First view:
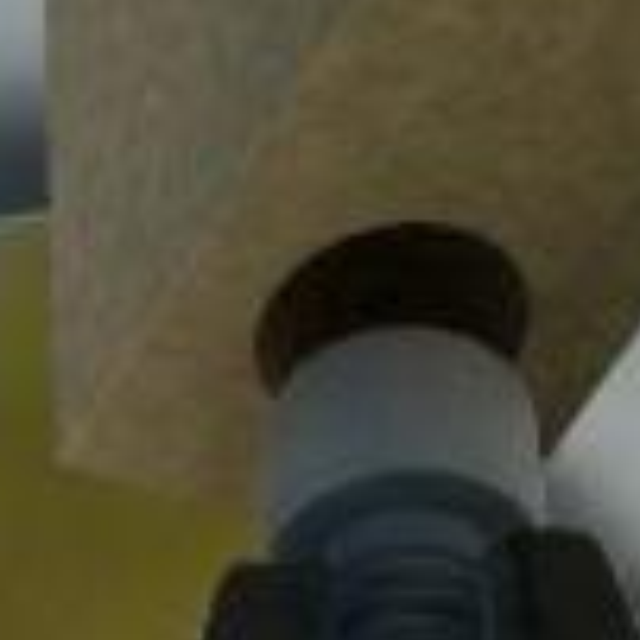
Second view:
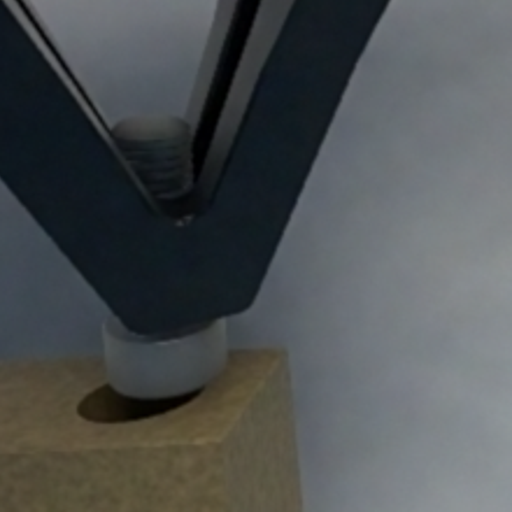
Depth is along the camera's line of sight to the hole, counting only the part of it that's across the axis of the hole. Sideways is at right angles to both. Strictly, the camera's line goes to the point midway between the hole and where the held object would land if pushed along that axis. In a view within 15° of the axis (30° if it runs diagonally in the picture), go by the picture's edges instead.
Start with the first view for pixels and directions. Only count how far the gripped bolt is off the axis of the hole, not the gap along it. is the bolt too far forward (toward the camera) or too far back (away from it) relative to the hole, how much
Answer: too far back, 3.0 mm

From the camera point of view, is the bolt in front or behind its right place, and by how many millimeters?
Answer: Behind, 3.0 mm

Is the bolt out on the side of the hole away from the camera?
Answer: Yes

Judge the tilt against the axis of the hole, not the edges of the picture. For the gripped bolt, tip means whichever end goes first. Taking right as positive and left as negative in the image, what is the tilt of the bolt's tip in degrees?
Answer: 8.3°
